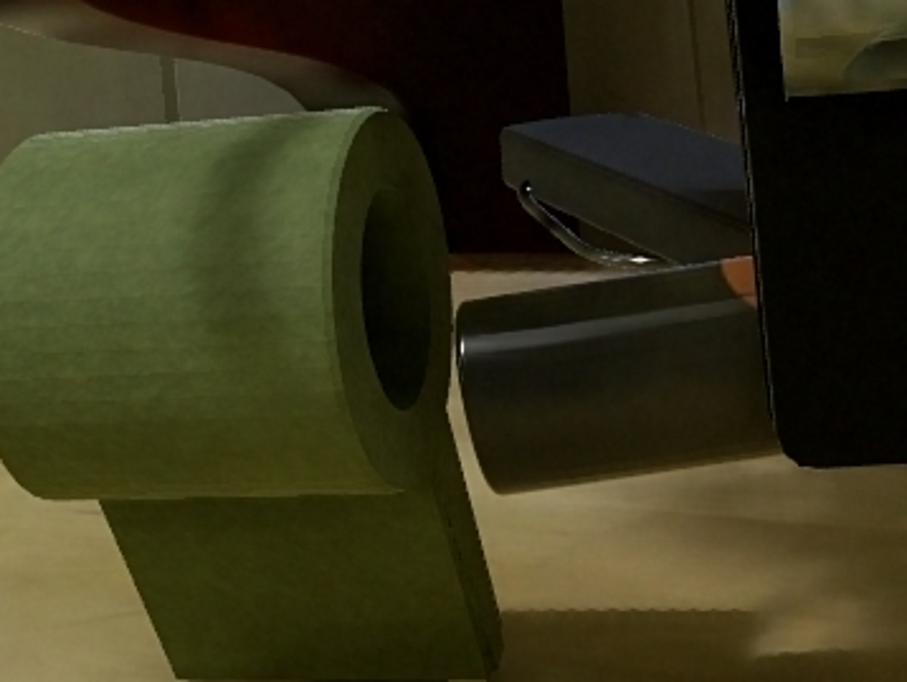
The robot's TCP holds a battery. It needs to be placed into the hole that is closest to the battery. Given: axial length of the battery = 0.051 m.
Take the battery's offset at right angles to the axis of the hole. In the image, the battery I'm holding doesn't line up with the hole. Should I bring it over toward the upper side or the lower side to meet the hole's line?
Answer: upper

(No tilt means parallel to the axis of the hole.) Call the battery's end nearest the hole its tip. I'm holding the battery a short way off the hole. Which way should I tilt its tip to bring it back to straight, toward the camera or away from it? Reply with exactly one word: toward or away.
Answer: away

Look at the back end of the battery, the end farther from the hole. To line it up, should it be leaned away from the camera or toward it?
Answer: Toward it

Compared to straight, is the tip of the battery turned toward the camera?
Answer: Yes

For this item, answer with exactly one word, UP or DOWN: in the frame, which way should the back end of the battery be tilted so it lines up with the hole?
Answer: DOWN

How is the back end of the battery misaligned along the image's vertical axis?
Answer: Tilted up
